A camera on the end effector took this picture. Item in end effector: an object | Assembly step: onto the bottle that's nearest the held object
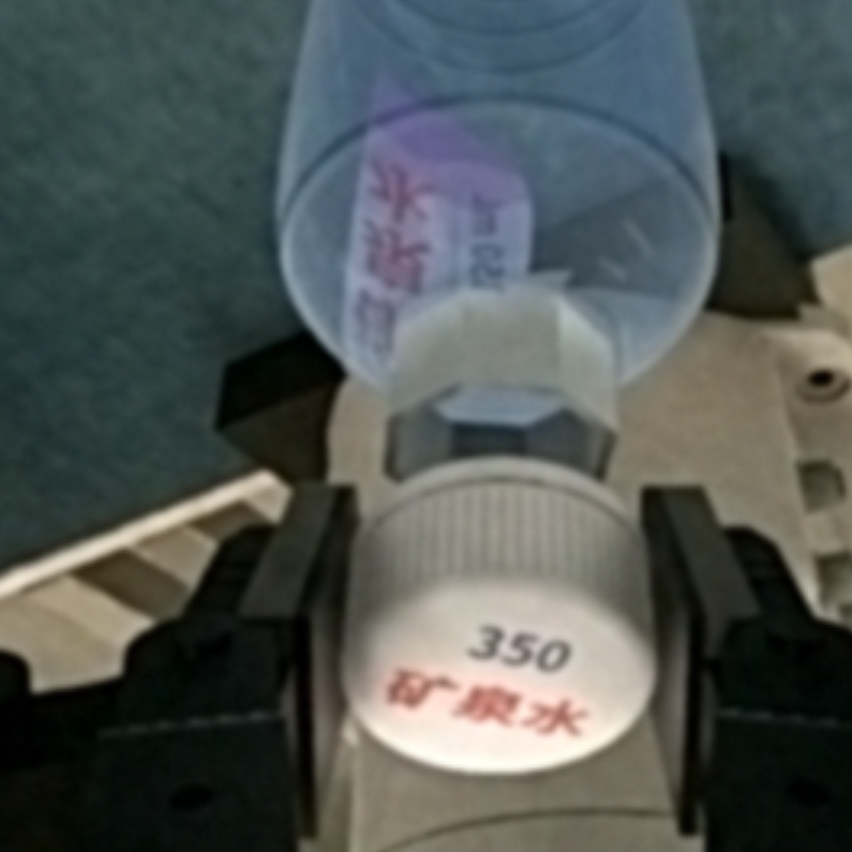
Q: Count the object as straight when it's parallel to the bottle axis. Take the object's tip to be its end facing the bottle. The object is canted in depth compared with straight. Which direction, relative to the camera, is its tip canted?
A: Away from the camera
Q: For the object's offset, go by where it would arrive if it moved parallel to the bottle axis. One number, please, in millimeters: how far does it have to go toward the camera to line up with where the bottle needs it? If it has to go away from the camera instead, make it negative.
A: +6.6 mm
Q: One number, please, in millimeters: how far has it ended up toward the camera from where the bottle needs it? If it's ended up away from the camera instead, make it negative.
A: -6.6 mm
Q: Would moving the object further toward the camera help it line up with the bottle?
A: Yes
